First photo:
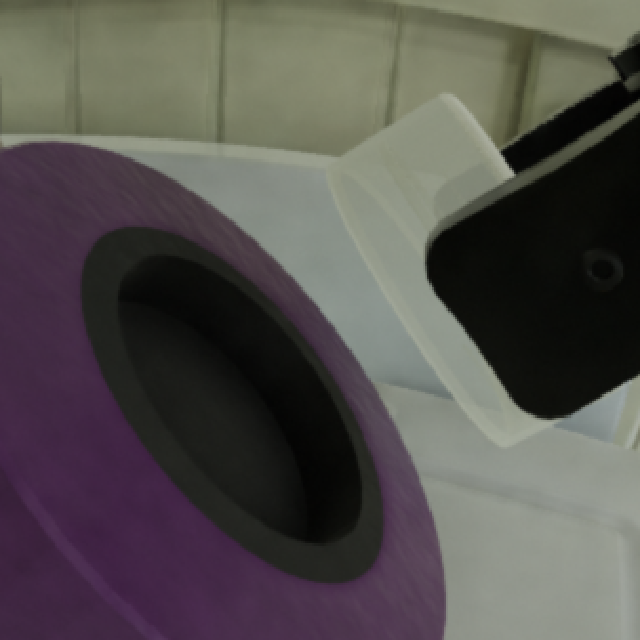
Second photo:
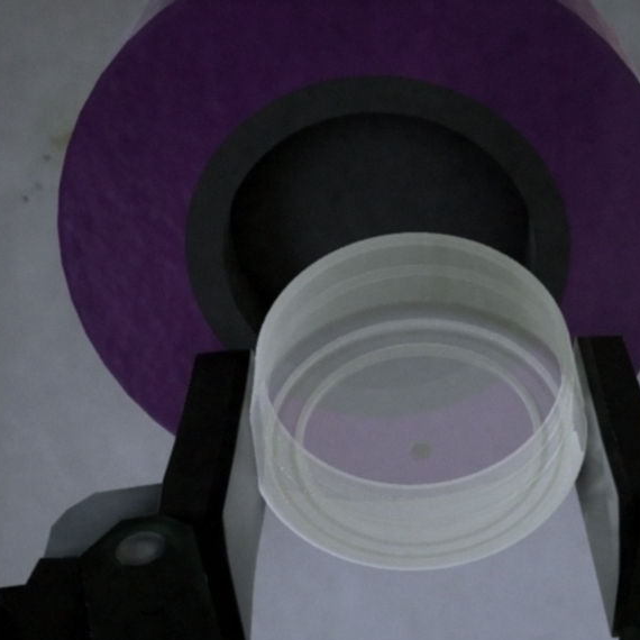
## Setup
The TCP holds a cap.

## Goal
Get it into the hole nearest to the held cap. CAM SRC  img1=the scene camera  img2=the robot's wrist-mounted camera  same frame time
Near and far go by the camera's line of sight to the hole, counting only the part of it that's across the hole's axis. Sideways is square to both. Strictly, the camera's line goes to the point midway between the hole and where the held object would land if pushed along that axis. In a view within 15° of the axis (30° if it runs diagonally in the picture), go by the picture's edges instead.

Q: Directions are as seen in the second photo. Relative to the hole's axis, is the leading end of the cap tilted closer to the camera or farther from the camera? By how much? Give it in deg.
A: 3.3° closer
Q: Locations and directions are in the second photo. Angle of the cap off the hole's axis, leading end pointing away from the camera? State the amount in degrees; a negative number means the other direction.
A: -3.3
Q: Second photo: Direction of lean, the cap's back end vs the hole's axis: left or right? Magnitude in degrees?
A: 0.9° right
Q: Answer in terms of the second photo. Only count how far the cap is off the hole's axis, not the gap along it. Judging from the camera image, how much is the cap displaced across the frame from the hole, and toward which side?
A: 5.0 mm toward the right
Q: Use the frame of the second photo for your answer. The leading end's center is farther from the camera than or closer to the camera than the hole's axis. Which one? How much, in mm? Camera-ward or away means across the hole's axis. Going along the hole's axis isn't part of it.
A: 4.3 mm farther
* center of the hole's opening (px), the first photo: (254, 389)
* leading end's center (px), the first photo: (426, 301)
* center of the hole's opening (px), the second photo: (381, 259)
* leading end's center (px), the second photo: (416, 369)
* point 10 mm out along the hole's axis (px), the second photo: (380, 290)
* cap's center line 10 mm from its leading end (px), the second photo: (418, 413)
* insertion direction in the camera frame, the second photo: [-0.11, -0.52, 0.84]
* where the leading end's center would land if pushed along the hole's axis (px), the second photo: (413, 283)
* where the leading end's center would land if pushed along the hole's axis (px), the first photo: (282, 400)
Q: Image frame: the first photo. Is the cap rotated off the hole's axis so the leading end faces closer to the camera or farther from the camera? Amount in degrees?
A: 1.3° closer
